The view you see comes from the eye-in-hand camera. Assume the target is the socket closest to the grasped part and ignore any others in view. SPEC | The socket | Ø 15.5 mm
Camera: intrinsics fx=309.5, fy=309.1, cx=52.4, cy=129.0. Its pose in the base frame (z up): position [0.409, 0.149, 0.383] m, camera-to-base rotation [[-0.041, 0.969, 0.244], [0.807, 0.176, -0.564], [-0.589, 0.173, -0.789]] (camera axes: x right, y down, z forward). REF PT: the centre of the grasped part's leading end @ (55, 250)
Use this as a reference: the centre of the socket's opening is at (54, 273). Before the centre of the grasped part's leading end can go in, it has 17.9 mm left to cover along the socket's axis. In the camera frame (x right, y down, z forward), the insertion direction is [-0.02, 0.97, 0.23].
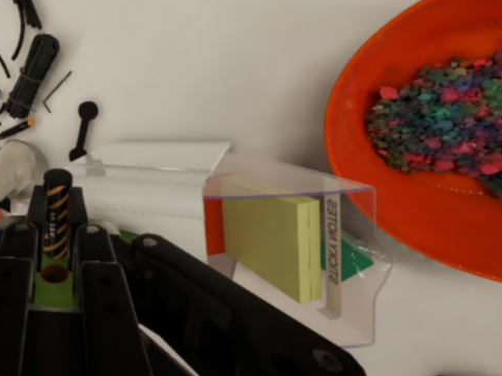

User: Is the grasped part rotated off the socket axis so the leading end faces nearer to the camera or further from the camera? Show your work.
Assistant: If it were straight, the grasped part would be seen about 55° from end-on
It's seen about 42° from end-on
Its back end leans 55 - 42 = 13° nearer to the camera, so its leading end points further from the camera
Final answer: Further

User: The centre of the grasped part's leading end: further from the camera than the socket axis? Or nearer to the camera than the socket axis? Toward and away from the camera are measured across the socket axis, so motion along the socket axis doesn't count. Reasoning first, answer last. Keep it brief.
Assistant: Leading end at (55, 250), socket at (54, 273)
Gap along the axis ≈ 17.9 mm
Pushed straight in, it lands at (54, 278)
Its miss has a component of 5.0 px nearer to the camera
Scale that way ≈ 1.21 px/mm
Offset = 5.0 / 1.21 = 4.1 mm
Final answer: Nearer

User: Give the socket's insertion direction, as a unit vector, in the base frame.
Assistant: [1.00, 0.02, 0.00]

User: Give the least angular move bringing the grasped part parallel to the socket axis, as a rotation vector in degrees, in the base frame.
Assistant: [0, -10, 7]

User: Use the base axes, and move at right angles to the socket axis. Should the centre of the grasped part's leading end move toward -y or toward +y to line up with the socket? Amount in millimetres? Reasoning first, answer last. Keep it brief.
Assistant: Move to the right ≈ -0.2 mm, along [-0.02, 0.82, -0.57]
Move further from the camera ≈ 4.1 mm, along [0.01, -0.57, -0.82]
y: -0.2 × 0.82 + 4.1 × -0.57 = -2.5 mm
Final answer: 2.5 mm -y
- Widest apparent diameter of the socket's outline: 27 px
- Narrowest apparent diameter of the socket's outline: 18 px
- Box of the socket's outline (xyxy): [41, 264, 67, 283]
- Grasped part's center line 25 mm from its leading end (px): (56, 215)
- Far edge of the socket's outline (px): (54, 264)
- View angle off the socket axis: 52°
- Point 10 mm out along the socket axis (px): (54, 258)
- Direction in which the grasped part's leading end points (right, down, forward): [-0.02, 0.90, 0.44]
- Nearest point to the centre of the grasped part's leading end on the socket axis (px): (55, 246)
